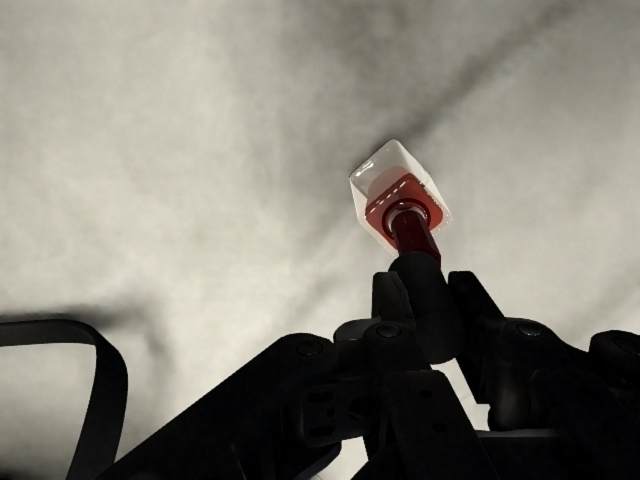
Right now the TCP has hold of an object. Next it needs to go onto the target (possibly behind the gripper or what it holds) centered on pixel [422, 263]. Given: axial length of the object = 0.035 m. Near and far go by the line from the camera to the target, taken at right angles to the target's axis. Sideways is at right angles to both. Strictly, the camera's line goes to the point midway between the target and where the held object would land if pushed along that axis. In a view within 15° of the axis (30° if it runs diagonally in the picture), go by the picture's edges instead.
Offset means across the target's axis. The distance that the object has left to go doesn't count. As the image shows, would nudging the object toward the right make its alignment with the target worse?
No
